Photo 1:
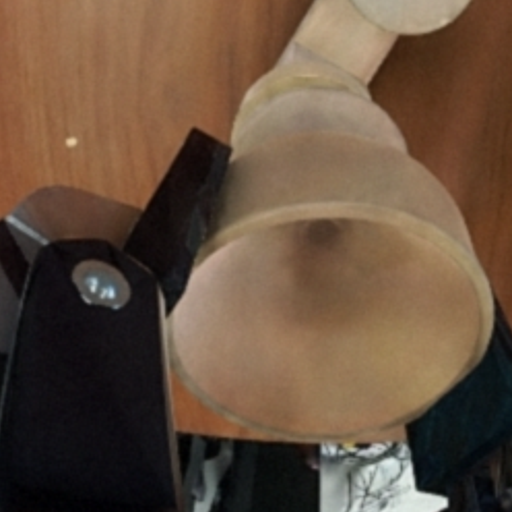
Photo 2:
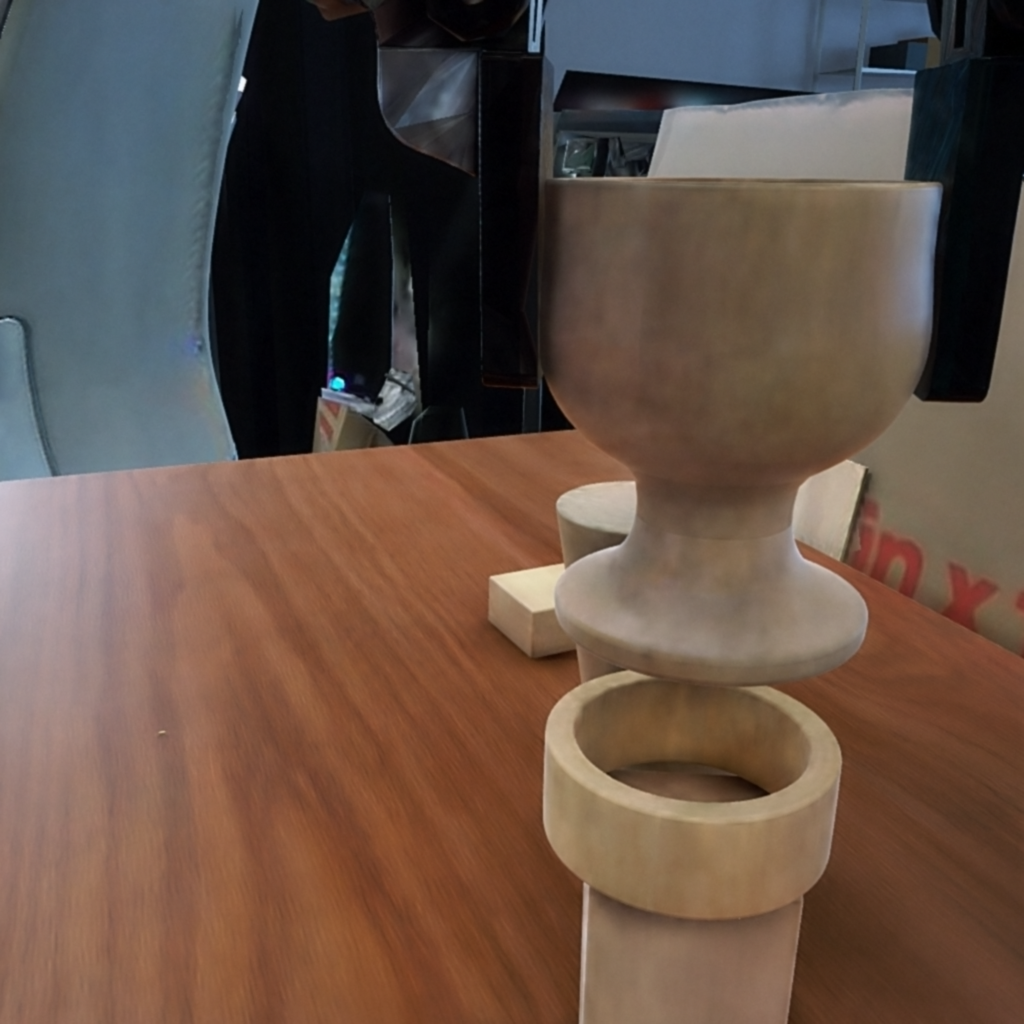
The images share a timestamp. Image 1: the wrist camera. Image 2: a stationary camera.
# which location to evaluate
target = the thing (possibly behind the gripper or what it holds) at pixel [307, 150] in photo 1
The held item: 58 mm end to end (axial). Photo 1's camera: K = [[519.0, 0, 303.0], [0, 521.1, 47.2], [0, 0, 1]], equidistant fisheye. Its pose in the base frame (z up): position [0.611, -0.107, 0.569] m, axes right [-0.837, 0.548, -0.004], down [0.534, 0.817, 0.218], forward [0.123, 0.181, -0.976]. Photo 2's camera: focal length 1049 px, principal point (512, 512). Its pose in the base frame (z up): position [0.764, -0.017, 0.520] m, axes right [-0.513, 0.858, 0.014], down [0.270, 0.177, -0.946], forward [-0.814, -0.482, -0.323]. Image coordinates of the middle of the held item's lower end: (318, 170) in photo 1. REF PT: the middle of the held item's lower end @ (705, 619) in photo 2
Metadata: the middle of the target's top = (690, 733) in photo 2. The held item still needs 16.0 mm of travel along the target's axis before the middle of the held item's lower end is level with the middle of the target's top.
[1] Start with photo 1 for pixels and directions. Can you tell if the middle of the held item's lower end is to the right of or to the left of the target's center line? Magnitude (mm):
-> right, 3 mm
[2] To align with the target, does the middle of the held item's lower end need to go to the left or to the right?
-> left
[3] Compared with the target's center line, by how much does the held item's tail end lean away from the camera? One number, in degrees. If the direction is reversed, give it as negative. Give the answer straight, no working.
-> -1
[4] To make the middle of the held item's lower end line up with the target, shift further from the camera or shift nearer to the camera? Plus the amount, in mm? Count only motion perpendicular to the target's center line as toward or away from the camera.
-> further, 2 mm
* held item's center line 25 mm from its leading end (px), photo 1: (321, 226)
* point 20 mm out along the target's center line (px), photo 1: (307, 185)
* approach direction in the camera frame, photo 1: [0.00, -0.22, 0.98]
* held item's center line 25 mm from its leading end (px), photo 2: (718, 442)
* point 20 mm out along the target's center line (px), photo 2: (700, 601)
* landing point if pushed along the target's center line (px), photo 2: (697, 722)
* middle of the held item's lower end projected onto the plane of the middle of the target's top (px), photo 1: (317, 143)
